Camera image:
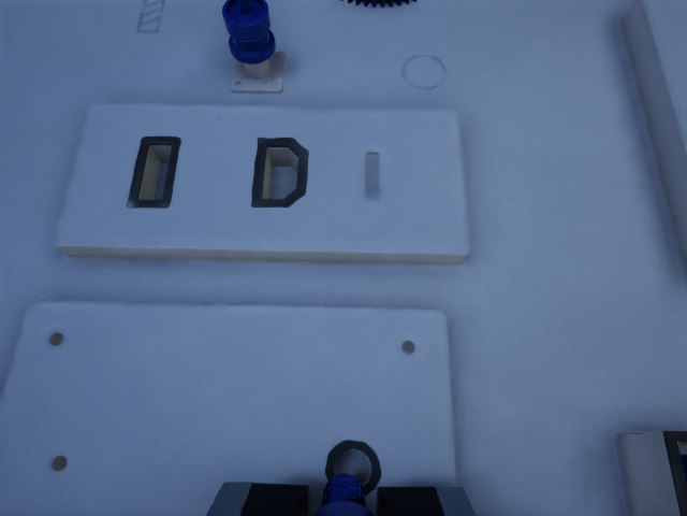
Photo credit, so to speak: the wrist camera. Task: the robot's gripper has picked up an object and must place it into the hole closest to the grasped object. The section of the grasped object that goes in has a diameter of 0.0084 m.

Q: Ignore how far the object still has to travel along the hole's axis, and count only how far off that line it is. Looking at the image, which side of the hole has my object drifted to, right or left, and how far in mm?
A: Left, 2.1 mm
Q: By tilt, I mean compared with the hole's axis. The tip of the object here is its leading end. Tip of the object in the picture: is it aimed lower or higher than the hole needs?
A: higher
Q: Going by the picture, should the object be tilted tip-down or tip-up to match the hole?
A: tip-down
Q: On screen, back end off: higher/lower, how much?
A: Lower, 17°
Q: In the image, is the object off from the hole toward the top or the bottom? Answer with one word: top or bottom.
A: bottom
